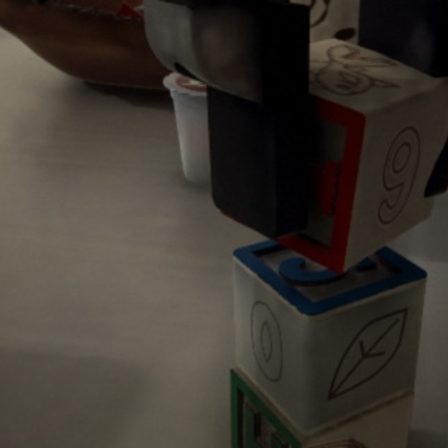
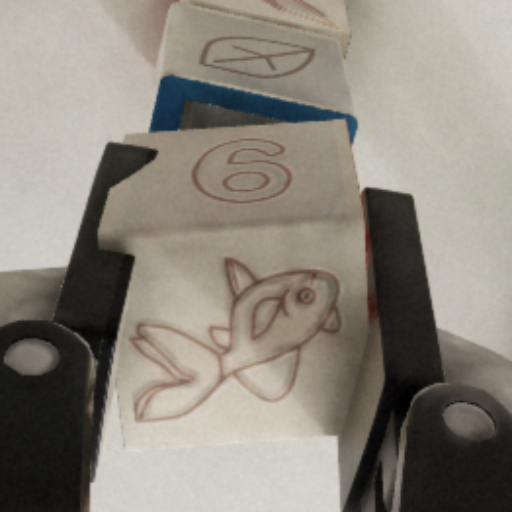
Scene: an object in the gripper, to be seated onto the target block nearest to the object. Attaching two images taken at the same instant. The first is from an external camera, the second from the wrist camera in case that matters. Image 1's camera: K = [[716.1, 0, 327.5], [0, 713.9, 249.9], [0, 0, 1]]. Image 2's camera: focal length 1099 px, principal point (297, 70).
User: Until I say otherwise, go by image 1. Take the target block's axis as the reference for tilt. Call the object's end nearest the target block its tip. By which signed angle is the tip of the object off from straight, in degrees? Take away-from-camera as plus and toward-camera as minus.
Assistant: +3°
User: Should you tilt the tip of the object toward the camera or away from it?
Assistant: toward
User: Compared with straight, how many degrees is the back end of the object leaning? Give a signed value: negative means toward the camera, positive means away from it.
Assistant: -3°
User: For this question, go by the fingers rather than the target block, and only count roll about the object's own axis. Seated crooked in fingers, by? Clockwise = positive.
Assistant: -15°
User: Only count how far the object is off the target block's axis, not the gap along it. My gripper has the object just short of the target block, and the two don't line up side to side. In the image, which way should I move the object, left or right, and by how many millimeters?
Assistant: Right, 0.7 mm
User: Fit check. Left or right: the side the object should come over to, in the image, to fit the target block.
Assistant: Right
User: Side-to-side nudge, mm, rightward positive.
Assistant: 0.7 mm
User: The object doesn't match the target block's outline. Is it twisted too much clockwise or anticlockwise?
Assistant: anticlockwise
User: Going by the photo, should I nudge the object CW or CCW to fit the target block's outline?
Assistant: Nudge it 18° CW.
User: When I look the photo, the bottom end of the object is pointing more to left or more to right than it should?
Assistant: left
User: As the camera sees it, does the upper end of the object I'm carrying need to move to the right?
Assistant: No
